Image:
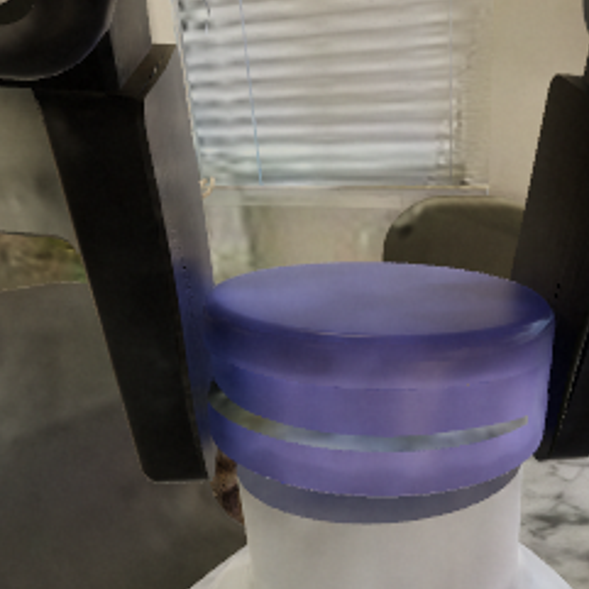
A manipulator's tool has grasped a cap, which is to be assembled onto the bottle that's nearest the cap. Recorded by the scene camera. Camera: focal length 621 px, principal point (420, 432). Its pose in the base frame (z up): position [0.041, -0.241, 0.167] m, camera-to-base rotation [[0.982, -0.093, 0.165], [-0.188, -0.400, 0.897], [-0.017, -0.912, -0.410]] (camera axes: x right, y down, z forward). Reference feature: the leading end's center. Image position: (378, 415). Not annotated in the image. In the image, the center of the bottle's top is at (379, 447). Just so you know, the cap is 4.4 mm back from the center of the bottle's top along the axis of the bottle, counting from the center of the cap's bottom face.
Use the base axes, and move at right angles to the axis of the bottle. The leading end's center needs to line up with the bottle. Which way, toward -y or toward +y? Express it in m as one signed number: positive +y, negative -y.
0.0000
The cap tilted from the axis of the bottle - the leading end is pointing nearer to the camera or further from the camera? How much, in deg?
1 degree further
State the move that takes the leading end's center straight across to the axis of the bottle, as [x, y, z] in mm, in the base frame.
[0.0, 0.0, 0.0]
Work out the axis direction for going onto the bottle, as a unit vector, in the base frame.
[0.00, 0.00, -1.00]
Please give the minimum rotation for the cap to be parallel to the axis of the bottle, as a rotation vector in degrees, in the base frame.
[-1, -3, 0]
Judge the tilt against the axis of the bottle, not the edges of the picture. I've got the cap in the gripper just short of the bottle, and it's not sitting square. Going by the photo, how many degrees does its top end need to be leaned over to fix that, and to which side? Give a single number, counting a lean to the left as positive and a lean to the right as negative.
3°
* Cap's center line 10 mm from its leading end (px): (378, 335)
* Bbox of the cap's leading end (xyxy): [209, 363, 541, 498]
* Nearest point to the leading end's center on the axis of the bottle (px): (378, 415)
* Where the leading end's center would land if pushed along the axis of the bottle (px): (379, 447)
